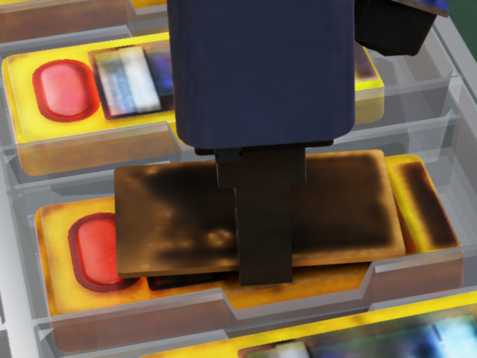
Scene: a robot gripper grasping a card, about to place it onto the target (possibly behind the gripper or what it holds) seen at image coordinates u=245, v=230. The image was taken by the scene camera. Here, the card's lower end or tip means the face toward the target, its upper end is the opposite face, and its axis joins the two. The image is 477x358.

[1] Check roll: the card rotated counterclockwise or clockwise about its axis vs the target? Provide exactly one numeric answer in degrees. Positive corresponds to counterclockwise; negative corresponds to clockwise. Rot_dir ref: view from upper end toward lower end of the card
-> -6.5
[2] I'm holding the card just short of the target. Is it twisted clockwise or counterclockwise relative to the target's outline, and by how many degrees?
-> Clockwise, 6.5 degrees.
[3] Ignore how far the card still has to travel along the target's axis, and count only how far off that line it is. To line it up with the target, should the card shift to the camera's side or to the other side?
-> the other side
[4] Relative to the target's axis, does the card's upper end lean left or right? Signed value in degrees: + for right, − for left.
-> 0.4
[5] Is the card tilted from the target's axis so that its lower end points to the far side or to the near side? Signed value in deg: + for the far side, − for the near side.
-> -0.7
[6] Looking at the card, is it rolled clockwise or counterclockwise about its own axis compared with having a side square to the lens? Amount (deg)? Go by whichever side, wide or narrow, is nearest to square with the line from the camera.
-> 3.2 degrees counterclockwise
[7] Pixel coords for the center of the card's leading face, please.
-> (255, 213)
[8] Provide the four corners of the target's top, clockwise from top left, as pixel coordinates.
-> (32, 204), (419, 149), (468, 257), (51, 319)
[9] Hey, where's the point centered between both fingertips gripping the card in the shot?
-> (257, 217)
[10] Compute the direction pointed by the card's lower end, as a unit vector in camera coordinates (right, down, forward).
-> [0.03, 0.81, 0.59]
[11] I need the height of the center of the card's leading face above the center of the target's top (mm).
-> 9
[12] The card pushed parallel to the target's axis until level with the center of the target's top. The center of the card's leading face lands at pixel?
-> (256, 235)
